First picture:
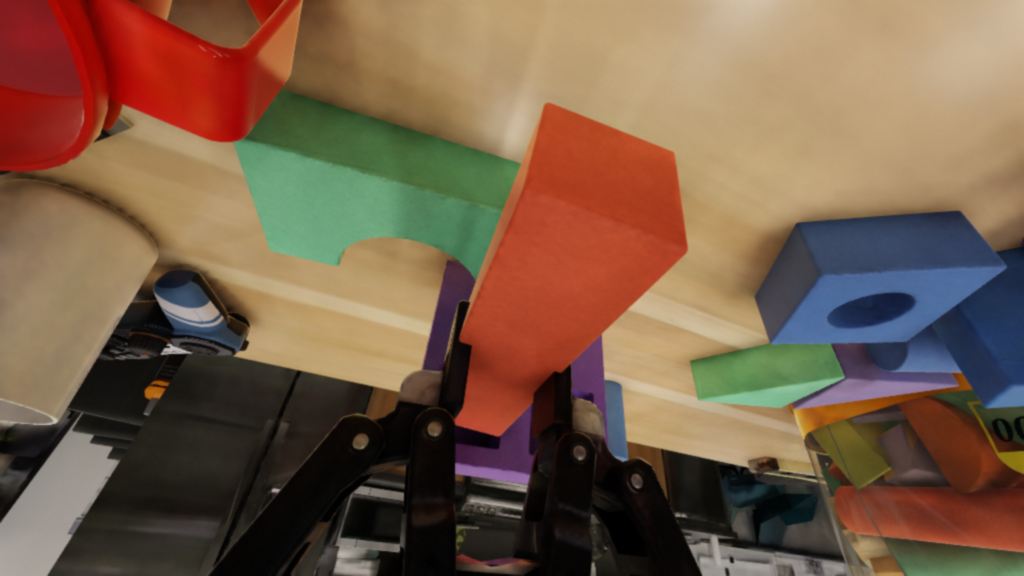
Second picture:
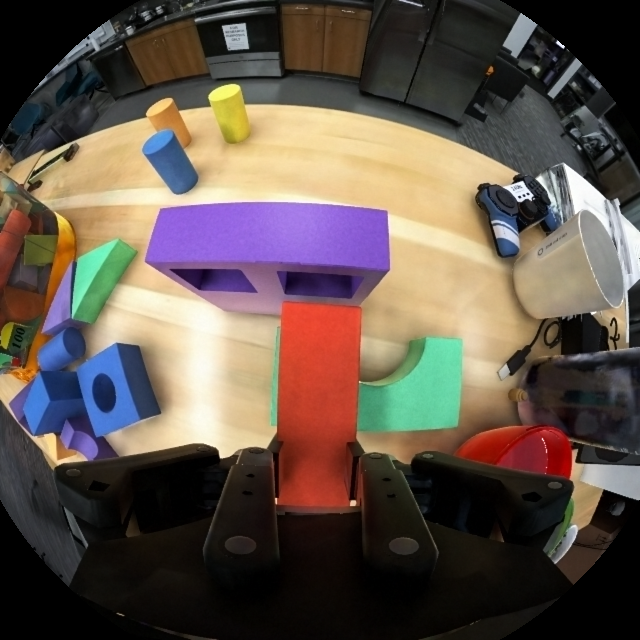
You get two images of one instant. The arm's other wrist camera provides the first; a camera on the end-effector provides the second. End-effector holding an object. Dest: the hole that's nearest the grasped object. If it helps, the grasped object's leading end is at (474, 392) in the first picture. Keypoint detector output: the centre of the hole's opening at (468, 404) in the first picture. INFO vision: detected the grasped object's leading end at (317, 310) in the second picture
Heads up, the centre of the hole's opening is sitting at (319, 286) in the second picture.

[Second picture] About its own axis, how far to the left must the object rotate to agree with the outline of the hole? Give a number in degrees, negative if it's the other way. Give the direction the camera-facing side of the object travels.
6
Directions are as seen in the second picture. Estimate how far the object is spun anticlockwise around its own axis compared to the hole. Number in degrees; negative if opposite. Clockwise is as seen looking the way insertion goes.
-6
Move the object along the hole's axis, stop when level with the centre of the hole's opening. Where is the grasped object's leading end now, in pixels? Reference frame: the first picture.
(469, 399)
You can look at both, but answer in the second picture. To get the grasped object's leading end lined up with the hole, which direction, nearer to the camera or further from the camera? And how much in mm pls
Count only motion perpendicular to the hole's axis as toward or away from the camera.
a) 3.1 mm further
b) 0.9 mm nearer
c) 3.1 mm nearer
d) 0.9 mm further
c
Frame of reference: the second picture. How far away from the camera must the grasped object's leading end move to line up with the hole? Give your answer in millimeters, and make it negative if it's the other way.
-3.1
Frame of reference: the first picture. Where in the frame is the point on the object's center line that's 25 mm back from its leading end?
(484, 375)
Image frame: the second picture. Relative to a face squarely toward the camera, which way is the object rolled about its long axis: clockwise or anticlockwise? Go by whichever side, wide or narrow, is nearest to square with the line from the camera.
clockwise
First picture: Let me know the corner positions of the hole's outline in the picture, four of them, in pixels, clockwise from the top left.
(439, 363), (506, 376), (499, 450), (424, 438)
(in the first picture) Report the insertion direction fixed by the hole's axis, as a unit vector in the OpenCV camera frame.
[-0.29, 0.53, 0.80]
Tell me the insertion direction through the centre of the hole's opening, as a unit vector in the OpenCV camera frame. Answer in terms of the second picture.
[0.06, -0.99, 0.16]
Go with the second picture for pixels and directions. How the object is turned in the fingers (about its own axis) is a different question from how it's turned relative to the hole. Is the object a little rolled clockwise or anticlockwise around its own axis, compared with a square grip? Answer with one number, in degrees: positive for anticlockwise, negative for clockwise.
-6
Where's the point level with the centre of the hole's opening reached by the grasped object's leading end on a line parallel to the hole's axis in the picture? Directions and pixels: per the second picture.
(319, 288)
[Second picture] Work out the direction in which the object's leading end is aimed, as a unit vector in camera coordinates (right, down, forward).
[0.05, -0.99, 0.14]
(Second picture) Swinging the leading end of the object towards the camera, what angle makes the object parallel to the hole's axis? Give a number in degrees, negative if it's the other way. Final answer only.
-1
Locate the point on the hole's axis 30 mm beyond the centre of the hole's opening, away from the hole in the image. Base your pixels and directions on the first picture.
(481, 387)
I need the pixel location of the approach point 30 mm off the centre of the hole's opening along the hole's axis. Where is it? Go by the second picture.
(315, 344)
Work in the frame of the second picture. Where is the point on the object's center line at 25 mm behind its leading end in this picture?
(315, 358)
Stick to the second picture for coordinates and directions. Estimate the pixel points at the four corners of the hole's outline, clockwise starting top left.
(275, 270), (365, 276), (351, 298), (284, 294)
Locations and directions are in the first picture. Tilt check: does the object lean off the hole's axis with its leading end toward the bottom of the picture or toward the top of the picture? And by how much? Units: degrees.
1° down
